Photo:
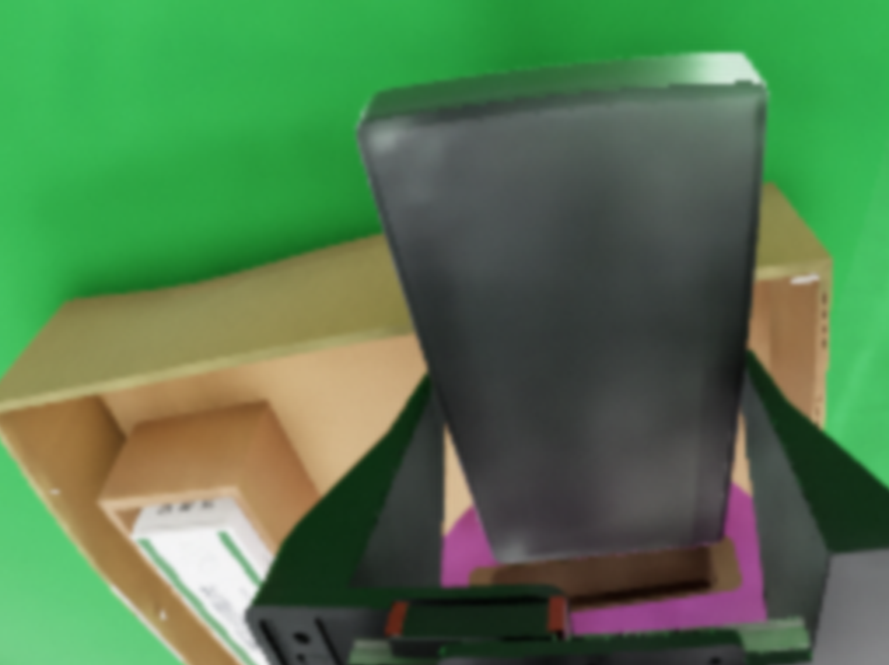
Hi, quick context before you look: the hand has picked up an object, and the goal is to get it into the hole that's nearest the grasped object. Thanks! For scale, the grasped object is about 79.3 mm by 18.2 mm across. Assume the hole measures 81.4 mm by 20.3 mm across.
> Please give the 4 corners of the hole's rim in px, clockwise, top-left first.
[491, 570], [709, 542], [718, 587], [490, 616]

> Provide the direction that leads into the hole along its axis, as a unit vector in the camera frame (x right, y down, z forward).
[0.14, 0.73, 0.67]

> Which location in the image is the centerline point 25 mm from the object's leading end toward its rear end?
[603, 494]

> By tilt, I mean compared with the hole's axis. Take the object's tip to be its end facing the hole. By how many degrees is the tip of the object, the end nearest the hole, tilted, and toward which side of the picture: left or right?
2.2° to the left

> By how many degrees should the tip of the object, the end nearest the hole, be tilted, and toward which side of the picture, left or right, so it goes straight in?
2.2° to the right

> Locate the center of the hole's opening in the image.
[601, 580]

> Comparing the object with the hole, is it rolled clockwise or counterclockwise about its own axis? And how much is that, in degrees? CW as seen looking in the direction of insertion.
1.0° clockwise

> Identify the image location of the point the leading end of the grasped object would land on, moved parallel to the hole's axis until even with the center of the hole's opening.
[612, 566]

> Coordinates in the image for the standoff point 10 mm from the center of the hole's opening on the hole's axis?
[598, 564]

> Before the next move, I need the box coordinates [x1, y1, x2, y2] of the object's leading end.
[496, 503, 722, 566]

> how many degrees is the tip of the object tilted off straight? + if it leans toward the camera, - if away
-6.6°

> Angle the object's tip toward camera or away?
toward

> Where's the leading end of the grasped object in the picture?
[607, 535]

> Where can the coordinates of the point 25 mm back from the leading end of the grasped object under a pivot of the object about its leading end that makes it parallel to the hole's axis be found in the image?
[598, 488]

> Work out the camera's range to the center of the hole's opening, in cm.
27.0 cm

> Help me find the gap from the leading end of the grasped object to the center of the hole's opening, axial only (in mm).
18.5
